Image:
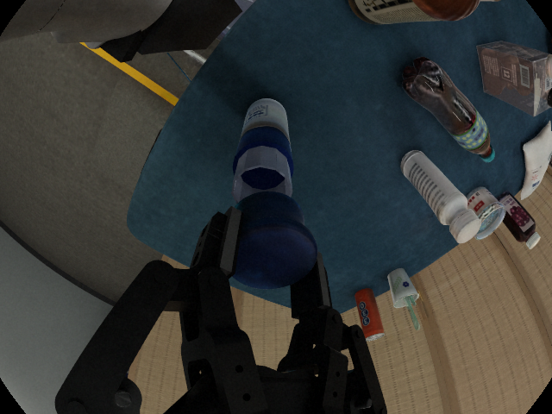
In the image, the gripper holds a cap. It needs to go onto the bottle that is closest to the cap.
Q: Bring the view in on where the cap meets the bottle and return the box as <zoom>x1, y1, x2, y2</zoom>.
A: <zoom>180, 100, 380, 300</zoom>
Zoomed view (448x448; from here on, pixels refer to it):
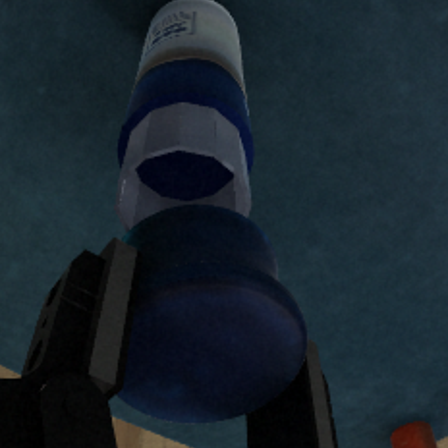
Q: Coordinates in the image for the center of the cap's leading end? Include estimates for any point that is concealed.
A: (193, 278)
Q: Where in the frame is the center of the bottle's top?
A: (182, 206)
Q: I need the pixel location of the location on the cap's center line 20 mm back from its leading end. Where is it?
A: (200, 327)
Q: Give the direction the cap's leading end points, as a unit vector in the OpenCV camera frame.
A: [-0.12, -0.53, 0.84]
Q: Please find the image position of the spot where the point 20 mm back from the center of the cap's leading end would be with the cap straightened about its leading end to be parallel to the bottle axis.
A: (192, 335)
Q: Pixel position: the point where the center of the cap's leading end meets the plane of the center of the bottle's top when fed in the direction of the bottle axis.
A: (194, 237)
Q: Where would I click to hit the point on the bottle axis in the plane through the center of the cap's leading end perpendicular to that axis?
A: (180, 246)
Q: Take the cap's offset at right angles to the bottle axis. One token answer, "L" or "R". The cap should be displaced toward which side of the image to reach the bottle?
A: L
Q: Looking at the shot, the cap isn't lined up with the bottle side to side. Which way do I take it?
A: Left
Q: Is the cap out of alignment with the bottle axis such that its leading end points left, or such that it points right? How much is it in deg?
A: 5° left
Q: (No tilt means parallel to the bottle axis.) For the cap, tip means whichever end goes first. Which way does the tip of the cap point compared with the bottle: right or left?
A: Left
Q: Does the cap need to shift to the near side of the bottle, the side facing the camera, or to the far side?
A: near
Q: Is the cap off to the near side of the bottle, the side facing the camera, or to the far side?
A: far
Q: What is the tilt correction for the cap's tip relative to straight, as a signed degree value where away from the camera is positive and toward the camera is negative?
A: -8°
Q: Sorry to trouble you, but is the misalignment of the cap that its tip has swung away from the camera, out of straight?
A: Yes
